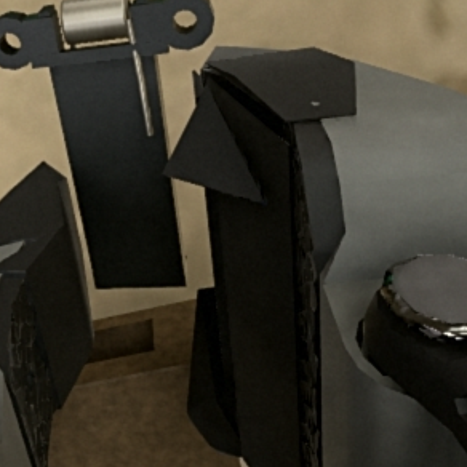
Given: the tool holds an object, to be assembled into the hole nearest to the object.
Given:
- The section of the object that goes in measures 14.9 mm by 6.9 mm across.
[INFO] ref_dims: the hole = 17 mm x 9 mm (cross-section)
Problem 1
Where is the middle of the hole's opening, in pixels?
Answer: [109, 343]
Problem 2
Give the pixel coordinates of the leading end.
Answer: [143, 281]
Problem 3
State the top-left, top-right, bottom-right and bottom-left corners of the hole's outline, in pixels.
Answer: [67, 336], [152, 318], [154, 350], [63, 368]
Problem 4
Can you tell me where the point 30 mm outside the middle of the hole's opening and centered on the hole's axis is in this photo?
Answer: [60, 204]
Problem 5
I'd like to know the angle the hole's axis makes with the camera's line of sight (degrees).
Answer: 53
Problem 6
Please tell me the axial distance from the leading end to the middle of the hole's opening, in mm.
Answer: 15
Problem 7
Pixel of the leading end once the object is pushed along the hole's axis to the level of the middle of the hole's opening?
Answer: [165, 352]
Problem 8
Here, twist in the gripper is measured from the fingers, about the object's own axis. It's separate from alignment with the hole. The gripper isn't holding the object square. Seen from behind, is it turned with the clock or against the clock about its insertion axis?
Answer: It's turned with the clock.
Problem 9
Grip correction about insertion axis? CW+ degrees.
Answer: -9°
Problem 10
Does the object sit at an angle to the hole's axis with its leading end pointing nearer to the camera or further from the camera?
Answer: Further
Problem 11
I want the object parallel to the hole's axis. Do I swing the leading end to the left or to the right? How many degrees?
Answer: 6 deg right
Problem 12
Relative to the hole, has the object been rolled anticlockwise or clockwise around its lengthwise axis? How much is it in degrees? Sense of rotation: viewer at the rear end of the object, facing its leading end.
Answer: 8 deg clockwise
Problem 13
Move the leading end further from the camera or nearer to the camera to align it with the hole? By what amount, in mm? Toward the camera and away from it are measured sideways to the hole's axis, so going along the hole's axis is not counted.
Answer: 8 mm further
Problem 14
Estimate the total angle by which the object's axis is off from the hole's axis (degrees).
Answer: 8
